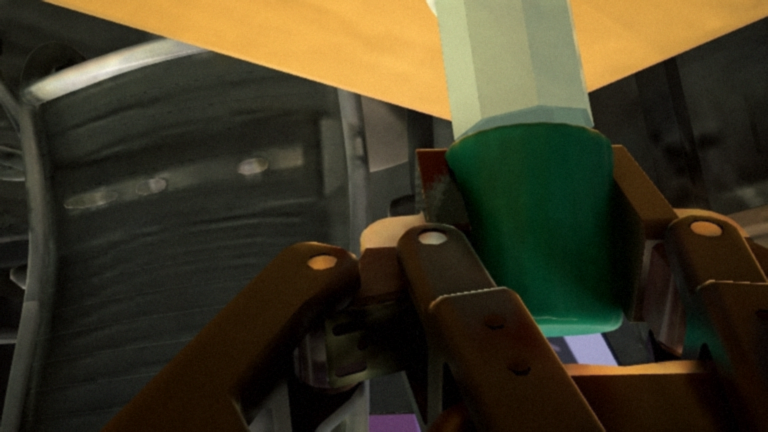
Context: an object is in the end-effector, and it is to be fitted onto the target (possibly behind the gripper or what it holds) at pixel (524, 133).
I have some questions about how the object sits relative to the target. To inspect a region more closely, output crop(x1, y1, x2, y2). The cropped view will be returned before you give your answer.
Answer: crop(380, 10, 720, 350)
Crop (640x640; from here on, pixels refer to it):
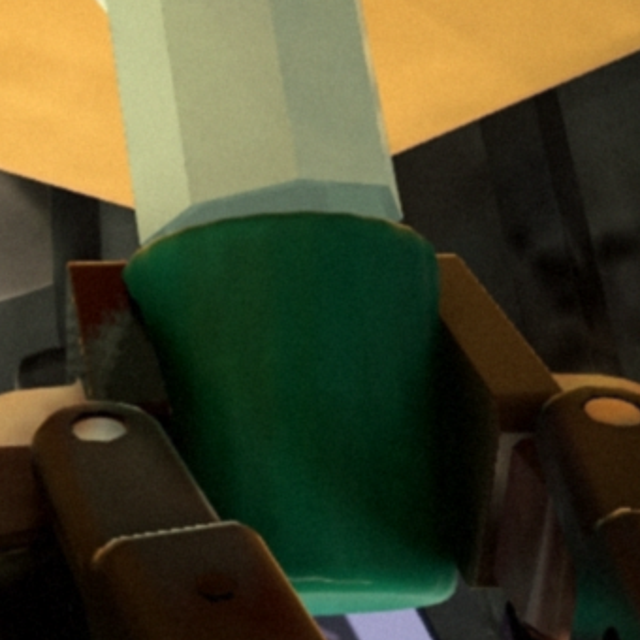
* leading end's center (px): (275, 260)
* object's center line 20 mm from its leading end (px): (284, 435)
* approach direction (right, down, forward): [-0.11, -0.96, 0.26]
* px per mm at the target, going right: 9.2
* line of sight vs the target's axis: 70°
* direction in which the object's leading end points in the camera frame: [-0.01, -0.97, 0.23]
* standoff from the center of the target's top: 2.3 mm
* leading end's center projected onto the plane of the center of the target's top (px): (272, 240)
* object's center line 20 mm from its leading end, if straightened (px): (305, 433)
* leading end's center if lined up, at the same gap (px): (275, 252)
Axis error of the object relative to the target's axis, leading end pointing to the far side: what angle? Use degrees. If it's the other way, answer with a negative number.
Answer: 0
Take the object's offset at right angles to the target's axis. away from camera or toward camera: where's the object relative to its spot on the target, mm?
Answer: away from camera, 2.6 mm
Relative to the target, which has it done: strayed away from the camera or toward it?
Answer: away
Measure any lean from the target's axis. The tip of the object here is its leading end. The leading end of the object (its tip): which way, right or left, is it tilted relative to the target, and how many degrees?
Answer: Right, 6°
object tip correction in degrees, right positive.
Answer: -6
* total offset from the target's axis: 2.6 mm
